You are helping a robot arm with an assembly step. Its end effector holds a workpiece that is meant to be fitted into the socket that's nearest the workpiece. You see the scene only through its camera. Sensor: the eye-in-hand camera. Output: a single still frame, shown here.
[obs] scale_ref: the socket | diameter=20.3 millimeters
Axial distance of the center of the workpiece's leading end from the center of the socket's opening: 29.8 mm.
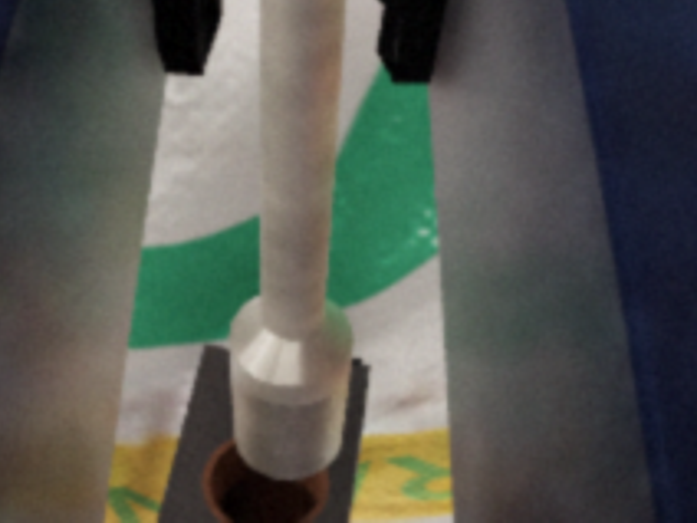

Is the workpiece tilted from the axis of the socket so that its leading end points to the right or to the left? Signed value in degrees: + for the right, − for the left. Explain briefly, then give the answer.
Leading end at (288, 436)
50 mm back along its center line: (293, 290)
If it were straight, that would be at (284, 285)
The difference has a component of 8.0 px to the right
At about 8.04 px/mm, that's 8.0 / 8.04 = 1.0 mm
Its tail end leans asin(1.0 / 50) = 1° that way, so its leading end points to the left
Answer: -1

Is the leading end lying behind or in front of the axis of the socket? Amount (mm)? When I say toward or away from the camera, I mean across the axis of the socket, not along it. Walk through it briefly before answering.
Leading end at (288, 436), socket at (265, 482)
Gap along the axis ≈ 29.8 mm
Pushed straight in, it lands at (289, 496)
Its miss has a component of 14.6 px toward the viewer
Scale that way ≈ 4.62 px/mm
Offset = 14.6 / 4.62 = 3.2 mm
Answer: In front, 3.2 mm
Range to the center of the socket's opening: 21.6 cm
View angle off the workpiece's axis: 23 deg
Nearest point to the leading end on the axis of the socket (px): (261, 421)
